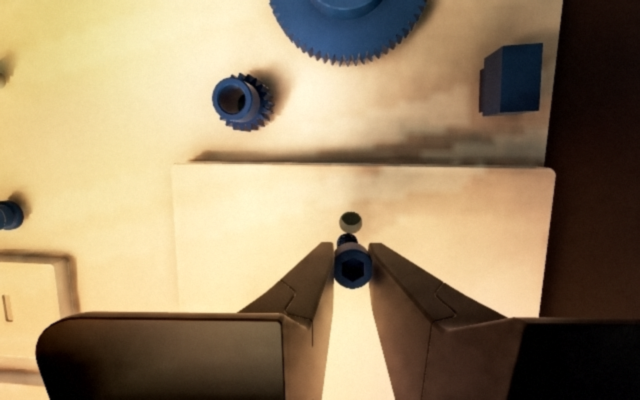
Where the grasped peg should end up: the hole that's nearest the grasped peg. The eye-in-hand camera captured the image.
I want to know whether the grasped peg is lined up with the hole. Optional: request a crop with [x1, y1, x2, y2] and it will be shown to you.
[310, 170, 410, 270]
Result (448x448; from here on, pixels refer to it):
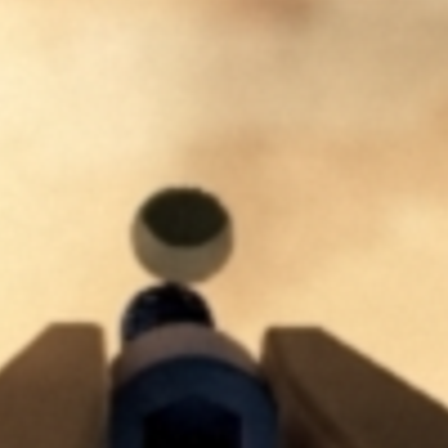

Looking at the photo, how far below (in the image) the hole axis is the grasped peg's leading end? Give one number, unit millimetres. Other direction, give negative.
6.2

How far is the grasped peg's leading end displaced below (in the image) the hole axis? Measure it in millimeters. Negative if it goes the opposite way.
6.2

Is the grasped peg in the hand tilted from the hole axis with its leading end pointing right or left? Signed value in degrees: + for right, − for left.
-5

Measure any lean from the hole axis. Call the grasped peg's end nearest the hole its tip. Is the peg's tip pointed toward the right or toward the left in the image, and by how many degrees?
Toward the left, 5°

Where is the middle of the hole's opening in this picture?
(182, 235)

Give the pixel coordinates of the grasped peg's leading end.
(166, 327)

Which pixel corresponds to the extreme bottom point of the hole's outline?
(181, 285)

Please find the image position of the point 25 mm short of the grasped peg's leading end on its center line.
(188, 429)

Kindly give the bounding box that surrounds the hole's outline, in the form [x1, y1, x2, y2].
[132, 186, 233, 284]

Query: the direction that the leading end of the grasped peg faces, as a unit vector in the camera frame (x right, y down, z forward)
[0.02, -0.16, 0.99]

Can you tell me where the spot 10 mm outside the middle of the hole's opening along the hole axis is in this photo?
(180, 263)

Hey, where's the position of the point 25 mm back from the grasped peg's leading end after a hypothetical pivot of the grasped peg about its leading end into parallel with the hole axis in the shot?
(156, 430)

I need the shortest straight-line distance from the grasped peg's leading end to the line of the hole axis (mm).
6.3 mm
